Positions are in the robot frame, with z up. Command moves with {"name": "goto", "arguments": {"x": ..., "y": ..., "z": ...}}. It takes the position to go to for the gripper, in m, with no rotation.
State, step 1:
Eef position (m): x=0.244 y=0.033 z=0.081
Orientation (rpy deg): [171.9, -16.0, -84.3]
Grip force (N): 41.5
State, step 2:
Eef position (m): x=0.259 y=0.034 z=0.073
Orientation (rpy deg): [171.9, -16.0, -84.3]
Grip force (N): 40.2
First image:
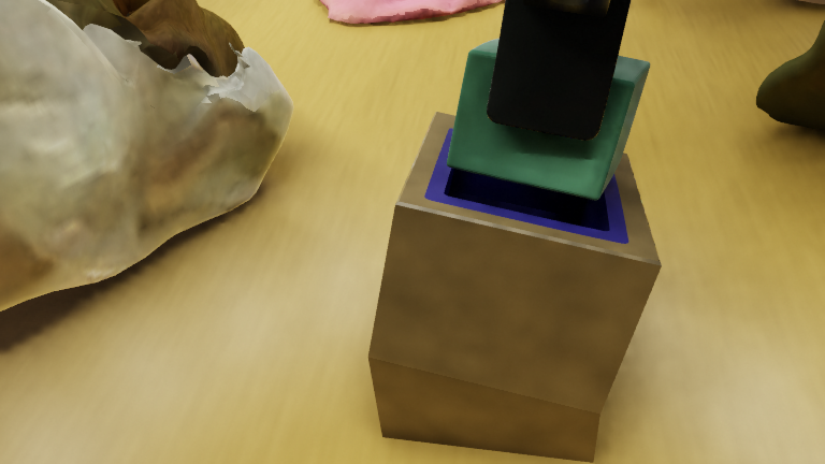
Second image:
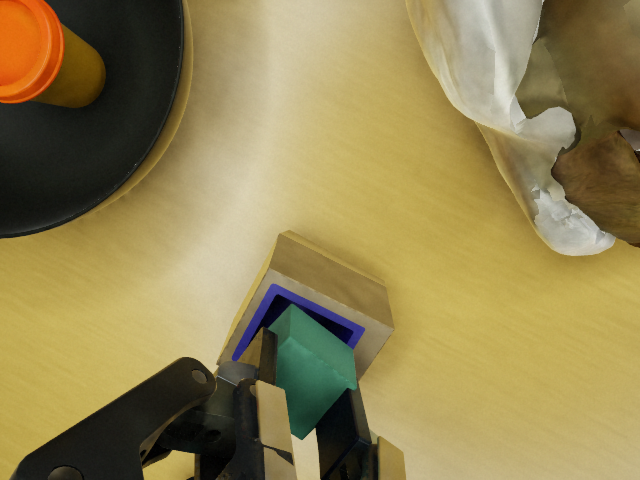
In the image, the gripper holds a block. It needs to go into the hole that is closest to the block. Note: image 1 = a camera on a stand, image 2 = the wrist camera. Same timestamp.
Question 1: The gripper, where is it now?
x=0.259 y=0.034 z=0.073
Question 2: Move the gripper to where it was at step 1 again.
{"name": "goto", "arguments": {"x": 0.244, "y": 0.033, "z": 0.081}}
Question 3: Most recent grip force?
40.2 N
